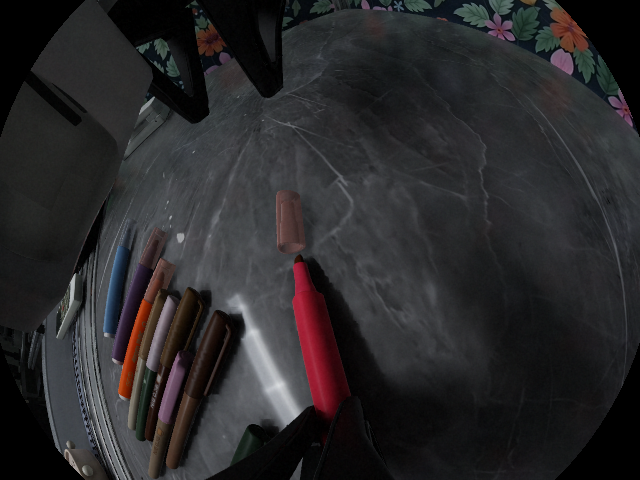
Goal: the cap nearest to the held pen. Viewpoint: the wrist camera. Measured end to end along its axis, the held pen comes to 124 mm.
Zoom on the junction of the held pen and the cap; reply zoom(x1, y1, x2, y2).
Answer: zoom(250, 210, 350, 310)
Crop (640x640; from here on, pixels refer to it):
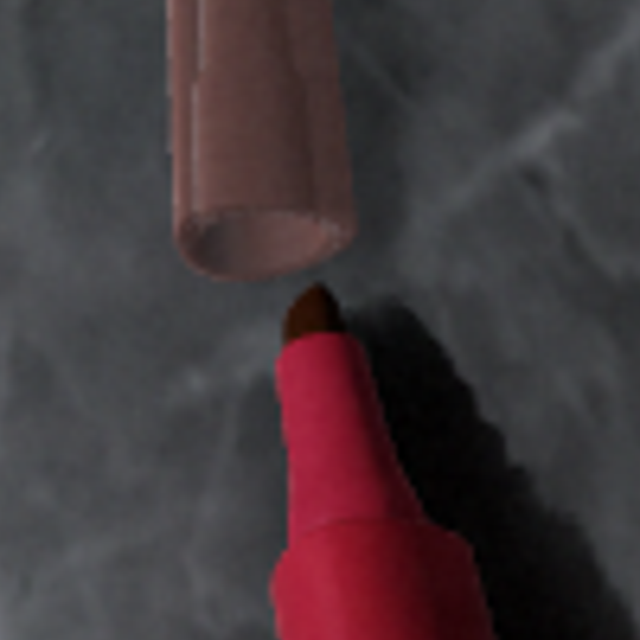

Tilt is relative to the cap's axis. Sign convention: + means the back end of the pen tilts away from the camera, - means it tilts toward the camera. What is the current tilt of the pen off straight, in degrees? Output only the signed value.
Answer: -14

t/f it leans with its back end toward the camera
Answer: true

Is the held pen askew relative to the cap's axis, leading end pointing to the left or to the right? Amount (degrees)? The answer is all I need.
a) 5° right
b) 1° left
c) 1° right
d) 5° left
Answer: d

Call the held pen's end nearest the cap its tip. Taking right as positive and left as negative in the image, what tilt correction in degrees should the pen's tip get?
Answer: 5°

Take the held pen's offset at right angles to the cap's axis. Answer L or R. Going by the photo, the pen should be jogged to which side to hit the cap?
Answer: L

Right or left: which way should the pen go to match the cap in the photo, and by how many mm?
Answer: Left, 4 mm

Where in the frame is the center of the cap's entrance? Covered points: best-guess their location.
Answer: (260, 243)

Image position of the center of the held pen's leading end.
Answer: (309, 286)

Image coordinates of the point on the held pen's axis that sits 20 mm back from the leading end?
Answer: (353, 489)

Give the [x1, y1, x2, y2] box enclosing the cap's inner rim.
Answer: [197, 214, 322, 270]

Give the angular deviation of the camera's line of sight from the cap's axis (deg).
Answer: 64

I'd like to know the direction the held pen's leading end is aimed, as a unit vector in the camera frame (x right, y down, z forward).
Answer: [-0.22, -0.74, 0.64]

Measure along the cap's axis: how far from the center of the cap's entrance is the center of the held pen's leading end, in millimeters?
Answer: 4 mm

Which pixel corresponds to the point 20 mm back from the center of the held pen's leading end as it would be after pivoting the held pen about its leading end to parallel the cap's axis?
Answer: (332, 516)

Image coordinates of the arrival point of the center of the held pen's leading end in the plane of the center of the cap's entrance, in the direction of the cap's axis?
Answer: (305, 241)

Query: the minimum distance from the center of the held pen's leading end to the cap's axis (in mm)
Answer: 4
